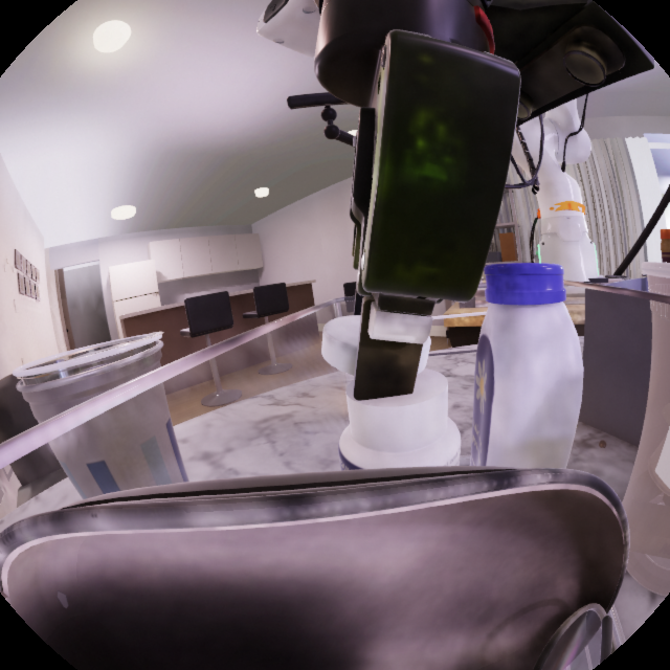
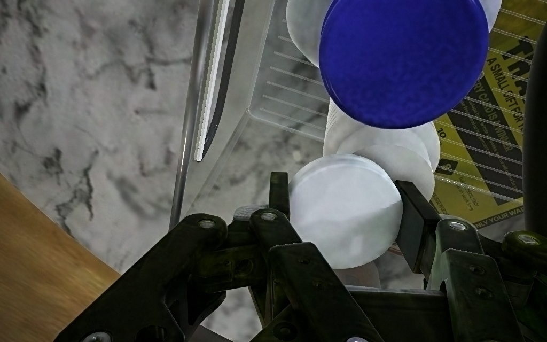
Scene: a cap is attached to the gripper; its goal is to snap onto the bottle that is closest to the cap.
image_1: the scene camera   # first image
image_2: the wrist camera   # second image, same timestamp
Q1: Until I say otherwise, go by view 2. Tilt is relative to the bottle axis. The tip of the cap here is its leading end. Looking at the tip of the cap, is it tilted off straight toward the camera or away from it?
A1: Away
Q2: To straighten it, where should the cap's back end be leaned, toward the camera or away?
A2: It should be leaned away from the camera.
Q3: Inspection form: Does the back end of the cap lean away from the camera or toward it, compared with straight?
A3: The back end leans 10° toward the camera.
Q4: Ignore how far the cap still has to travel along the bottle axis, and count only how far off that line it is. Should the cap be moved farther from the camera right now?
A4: No
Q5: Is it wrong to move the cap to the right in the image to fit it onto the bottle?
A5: No
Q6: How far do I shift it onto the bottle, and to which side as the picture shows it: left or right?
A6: 17.7 mm to the right
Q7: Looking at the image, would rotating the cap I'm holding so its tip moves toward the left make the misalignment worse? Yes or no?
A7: Yes
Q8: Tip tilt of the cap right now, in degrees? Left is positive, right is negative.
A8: +11°
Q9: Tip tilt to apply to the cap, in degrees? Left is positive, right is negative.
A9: -11°
